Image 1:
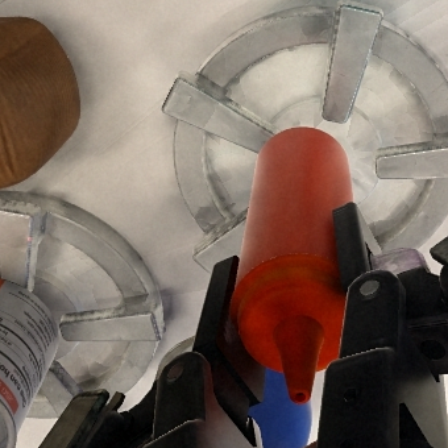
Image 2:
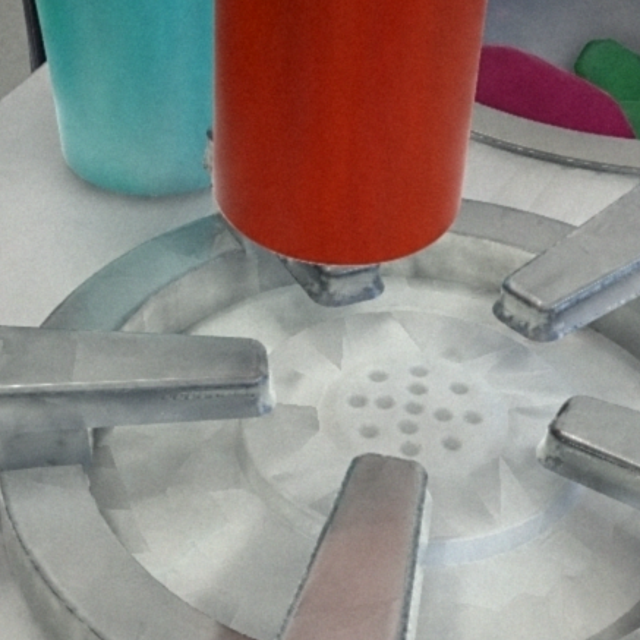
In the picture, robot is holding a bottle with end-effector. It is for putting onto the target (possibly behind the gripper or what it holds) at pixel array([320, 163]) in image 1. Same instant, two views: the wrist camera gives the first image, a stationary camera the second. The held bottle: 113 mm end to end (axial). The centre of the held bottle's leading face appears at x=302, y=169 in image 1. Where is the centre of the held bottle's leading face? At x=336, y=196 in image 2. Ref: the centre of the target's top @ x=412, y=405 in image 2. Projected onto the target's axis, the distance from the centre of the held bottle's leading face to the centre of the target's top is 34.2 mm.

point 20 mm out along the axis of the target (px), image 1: x=321, y=182
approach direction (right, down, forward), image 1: [-0.02, -0.39, 0.92]
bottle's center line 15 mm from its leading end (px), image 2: x=343, y=101
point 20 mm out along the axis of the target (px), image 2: x=422, y=302
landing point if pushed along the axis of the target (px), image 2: x=328, y=381
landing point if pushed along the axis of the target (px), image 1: x=303, y=137
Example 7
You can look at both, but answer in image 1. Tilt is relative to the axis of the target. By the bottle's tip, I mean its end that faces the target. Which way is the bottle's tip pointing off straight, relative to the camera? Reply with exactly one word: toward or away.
toward
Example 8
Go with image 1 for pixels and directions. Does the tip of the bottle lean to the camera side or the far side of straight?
It leans to the camera side, by 2°.
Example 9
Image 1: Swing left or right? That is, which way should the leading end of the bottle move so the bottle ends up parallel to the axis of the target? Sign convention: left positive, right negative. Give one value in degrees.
0
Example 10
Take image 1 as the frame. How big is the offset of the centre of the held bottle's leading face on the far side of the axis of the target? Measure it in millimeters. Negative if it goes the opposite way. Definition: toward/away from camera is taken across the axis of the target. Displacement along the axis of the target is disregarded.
-12
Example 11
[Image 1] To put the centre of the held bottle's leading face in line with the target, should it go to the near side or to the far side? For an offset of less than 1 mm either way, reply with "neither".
far side
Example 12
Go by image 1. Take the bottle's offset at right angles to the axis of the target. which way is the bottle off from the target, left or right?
left
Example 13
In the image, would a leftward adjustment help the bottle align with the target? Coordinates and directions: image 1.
No
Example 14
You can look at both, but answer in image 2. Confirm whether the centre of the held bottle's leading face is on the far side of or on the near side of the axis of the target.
far side
